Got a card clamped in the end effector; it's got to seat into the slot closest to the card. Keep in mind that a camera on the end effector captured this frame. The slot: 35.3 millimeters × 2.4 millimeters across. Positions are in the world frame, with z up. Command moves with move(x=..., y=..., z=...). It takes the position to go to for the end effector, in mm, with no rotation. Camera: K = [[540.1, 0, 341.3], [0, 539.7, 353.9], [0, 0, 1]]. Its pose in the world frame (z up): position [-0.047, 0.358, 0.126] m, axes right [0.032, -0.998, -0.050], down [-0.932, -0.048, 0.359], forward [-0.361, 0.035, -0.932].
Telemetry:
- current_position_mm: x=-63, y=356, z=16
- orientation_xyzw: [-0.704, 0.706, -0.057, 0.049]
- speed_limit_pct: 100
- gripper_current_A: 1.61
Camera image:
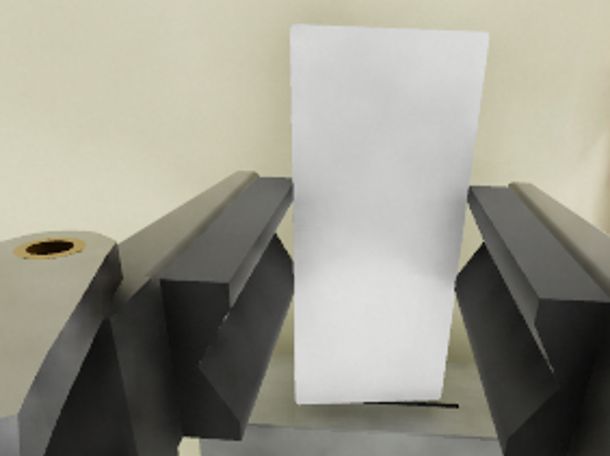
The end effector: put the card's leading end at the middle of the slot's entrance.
move(x=-66, y=352, z=10)

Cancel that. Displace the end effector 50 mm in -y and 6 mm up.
move(x=-63, y=306, z=22)

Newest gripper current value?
1.61 A
